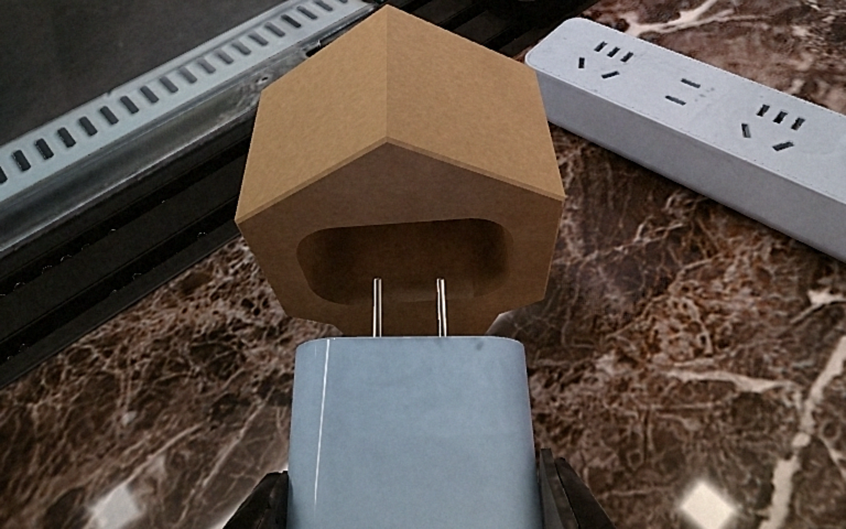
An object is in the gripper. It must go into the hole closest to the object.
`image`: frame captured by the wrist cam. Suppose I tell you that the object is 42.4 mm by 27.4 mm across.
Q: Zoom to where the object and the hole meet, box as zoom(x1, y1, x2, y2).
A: zoom(140, 29, 640, 529)
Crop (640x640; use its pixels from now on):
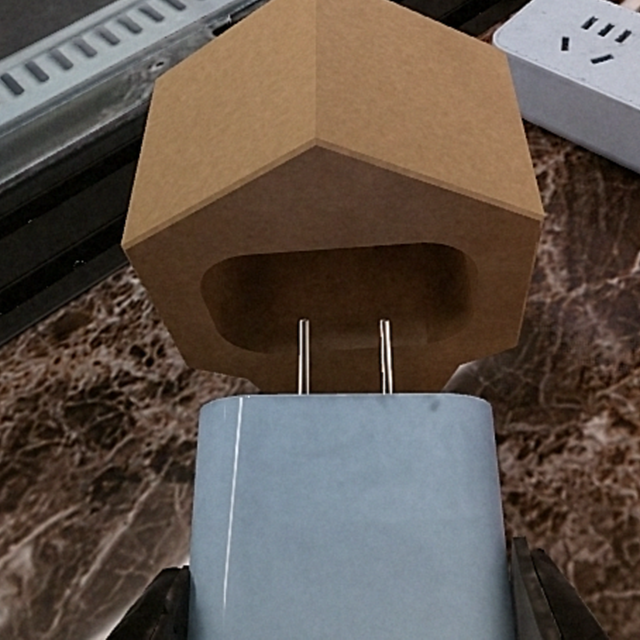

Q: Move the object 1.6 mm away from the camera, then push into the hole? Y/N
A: No. That move goes the wrong way. Tilt the object's back end 11° towards the camera, pivoting on its leading end. Twist it 8° counterclockwise, as seen from its back end. Move the object 1.6 mm towards the camera. Then slide it straight in.

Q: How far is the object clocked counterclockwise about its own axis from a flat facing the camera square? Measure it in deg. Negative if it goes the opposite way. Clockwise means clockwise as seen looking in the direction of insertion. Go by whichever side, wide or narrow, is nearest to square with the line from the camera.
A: -3

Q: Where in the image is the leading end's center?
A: (344, 322)

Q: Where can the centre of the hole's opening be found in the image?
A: (341, 304)

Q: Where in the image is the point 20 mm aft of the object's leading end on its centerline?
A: (346, 445)

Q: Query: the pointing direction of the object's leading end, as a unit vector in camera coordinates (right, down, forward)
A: [-0.03, -0.91, 0.41]

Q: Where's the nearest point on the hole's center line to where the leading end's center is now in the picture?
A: (342, 316)

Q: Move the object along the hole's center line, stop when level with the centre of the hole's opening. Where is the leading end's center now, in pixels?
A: (343, 309)
